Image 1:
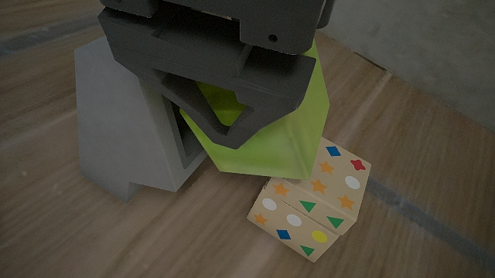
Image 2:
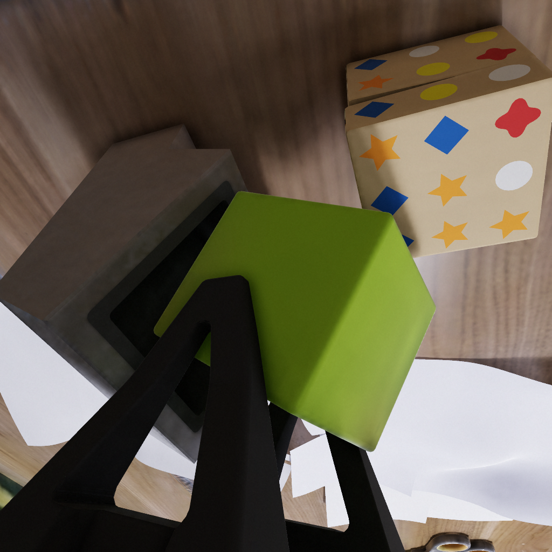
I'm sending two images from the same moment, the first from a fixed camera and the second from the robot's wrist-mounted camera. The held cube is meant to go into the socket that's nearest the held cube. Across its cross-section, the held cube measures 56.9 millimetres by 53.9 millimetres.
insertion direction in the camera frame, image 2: [-0.79, -0.18, 0.59]
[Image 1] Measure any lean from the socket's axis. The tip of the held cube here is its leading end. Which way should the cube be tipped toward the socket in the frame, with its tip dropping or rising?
rising
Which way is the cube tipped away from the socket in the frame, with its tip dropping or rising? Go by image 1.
dropping
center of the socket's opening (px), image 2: (211, 311)
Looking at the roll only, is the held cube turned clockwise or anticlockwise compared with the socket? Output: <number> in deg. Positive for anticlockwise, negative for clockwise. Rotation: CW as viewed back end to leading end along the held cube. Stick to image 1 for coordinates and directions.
18
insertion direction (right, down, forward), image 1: [-0.90, -0.13, 0.42]
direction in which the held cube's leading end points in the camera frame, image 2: [-0.74, -0.23, 0.63]
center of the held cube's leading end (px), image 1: (218, 107)
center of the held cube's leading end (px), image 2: (243, 295)
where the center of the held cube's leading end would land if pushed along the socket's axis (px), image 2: (227, 290)
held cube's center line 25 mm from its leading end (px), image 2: (295, 315)
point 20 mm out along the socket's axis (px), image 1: (233, 92)
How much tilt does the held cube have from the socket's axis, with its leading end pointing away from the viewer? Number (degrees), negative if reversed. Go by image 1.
2
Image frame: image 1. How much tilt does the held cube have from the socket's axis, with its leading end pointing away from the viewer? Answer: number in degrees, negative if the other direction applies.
2
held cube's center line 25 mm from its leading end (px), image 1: (256, 107)
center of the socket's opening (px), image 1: (203, 90)
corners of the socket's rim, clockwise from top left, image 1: (159, 64), (219, 25), (233, 108), (186, 159)
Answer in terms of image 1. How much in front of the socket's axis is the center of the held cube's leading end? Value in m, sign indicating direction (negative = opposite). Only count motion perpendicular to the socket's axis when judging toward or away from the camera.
-0.0053
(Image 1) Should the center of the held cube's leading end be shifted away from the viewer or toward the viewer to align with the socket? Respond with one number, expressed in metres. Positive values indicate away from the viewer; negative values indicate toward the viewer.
-0.0053
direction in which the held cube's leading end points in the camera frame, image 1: [-0.89, -0.05, 0.46]
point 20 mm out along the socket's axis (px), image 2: (252, 324)
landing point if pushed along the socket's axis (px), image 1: (207, 106)
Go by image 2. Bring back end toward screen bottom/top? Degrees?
Toward screen top, 4°
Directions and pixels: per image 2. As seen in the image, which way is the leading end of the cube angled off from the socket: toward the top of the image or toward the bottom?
top
